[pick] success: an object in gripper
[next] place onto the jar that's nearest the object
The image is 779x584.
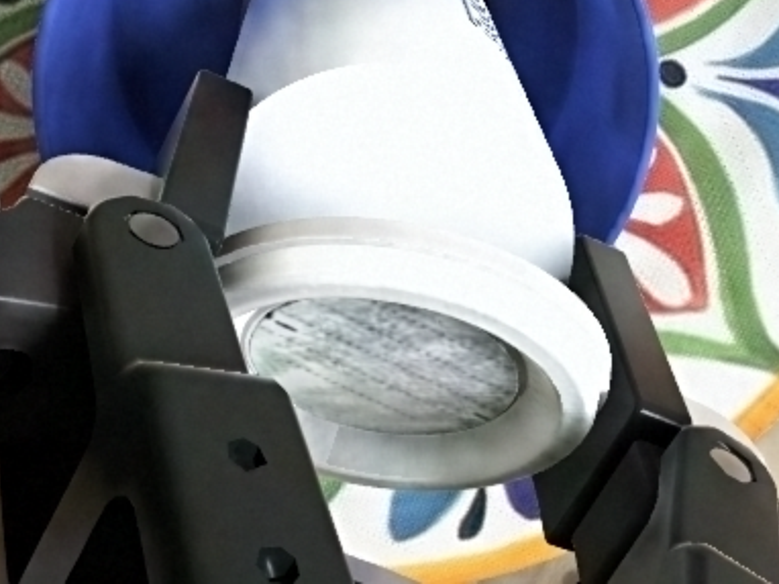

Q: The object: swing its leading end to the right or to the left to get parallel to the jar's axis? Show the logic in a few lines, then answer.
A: Leading end at (386, 348)
10 mm back along its center line: (372, 433)
If it were straight, that would be at (390, 398)
The difference has a component of 20.2 px to the left
At about 9.51 px/mm, that's 20.2 / 9.51 = 2.1 mm
Its tail end leans asin(2.1 / 10) = 12° that way, so its leading end points to the right
=> Left
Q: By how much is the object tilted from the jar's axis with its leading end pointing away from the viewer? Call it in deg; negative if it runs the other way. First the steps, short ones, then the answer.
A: Leading end at (386, 348)
10 mm back along its center line: (372, 433)
If it were straight, that would be at (390, 398)
The difference has a component of 41.2 px away from the viewer
At about 8.37 px/mm, that's 41.2 / 8.37 = 4.9 mm
Its tail end leans asin(4.9 / 10) = 29° that way, so its leading end points toward the viewer
=> -29
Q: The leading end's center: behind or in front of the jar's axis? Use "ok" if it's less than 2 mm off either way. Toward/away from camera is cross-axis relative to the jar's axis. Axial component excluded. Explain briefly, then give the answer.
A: Leading end at (386, 348), jar at (380, 252)
Gap along the axis ≈ 16.6 mm
Pushed straight on, it lands at (382, 279)
Its miss has a component of 26.8 px away from the viewer
Scale that way ≈ 7.31 px/mm
Offset = 26.8 / 7.31 = 3.7 mm
=> Behind
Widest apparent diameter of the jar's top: 395 px
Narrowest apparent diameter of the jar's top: 358 px
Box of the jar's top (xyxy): [181, 65, 572, 425]
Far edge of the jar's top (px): (392, 427)
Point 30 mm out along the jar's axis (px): (389, 385)
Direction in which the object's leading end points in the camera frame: [0.11, -0.70, 0.71]
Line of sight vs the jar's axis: 26 deg
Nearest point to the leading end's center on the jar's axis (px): (385, 319)
